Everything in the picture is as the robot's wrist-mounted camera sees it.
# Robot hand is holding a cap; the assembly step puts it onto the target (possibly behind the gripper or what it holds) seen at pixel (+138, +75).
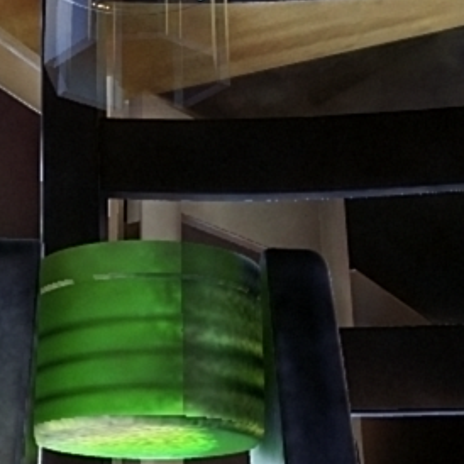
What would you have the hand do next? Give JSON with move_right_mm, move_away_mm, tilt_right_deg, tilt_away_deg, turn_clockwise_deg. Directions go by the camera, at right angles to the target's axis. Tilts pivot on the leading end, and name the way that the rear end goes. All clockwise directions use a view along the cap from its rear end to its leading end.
{"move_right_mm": -0.6, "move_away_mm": -11.2, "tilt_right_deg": 0, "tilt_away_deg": 1, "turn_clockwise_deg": 0}
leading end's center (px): (145,276)
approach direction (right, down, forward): [0.02, -0.91, 0.42]
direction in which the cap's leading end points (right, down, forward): [0.02, -0.90, 0.43]
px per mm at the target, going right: 9.3
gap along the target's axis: 19 mm
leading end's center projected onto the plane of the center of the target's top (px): (144,117)
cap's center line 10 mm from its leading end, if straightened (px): (146,368)
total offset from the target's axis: 11 mm
